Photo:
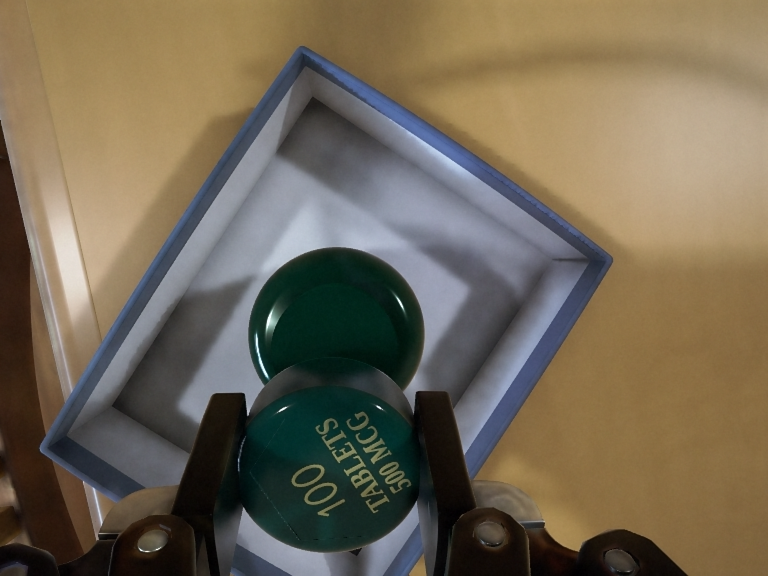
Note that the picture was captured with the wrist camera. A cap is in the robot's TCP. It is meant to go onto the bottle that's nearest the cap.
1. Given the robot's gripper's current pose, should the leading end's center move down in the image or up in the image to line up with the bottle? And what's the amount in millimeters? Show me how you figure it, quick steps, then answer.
Leading end at [331, 433], bottle at [334, 350]
Gap along the axis ≈ 6.9 mm
Pushed straight on, it lands at [332, 425]
Its miss has a component of 75.3 px down in the image
Scale that way ≈ 4.03 px/mm
Offset = 75.3 / 4.03 = 18.7 mm
Answer: 18.7 mm up

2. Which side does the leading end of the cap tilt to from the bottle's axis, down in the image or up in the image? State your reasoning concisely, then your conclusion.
Leading end at [331, 433]
10 mm back along its center line: [330, 457]
If it were straight, that would be at [330, 447]
The difference has a component of 10.2 px down in the image
At about 4.49 px/mm, that's 10.2 / 4.49 = 2.3 mm
Its tail end leans asin(2.3 / 10) = 13° that way, so its leading end points up in the image
Answer: up

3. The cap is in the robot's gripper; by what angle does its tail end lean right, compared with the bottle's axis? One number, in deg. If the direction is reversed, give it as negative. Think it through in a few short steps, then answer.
Leading end at [331, 433]
10 mm back along its center line: [330, 457]
If it were straight, that would be at [330, 447]
The difference has a component of 0.2 px left
At about 4.58 px/mm, that's 0.2 / 4.58 = 0.0 mm
Its tail end leans asin(0.0 / 10) = 0° that way
Answer: 0
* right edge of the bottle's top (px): [398, 349]
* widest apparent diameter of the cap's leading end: 169 px
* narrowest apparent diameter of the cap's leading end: 149 px
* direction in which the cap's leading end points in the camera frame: [-0.05, -0.28, 0.96]
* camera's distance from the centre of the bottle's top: 15.1 cm
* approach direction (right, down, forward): [-0.05, -0.06, 1.00]
